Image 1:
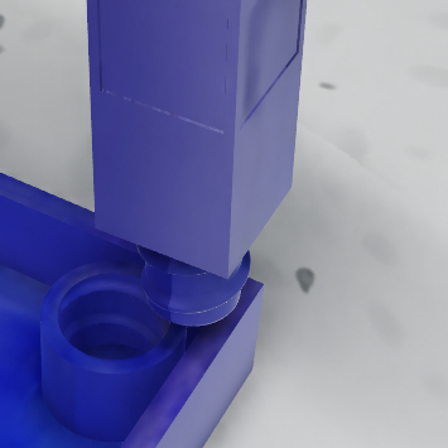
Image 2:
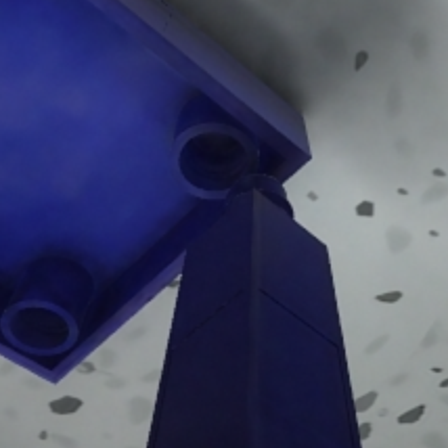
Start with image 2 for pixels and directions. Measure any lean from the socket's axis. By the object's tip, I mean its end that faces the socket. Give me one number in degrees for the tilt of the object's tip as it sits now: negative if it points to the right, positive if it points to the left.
-2°
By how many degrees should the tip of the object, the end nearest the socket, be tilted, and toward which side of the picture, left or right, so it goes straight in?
2° to the left
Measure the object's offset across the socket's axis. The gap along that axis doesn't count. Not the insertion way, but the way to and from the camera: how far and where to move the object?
6.1 mm closer to the camera
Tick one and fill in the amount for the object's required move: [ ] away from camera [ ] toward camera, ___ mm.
Toward camera, 6.1 mm
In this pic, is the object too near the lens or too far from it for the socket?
Too far
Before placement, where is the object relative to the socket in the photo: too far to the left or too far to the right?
It's too far to the right.
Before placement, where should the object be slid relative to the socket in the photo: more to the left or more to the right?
It should be slid more to the left.
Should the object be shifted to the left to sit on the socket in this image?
Yes
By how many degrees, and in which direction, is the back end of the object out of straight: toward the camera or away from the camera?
2°, toward the camera
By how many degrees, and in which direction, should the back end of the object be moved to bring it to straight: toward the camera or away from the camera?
2°, away from the camera
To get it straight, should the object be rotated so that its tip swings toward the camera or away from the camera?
Toward the camera
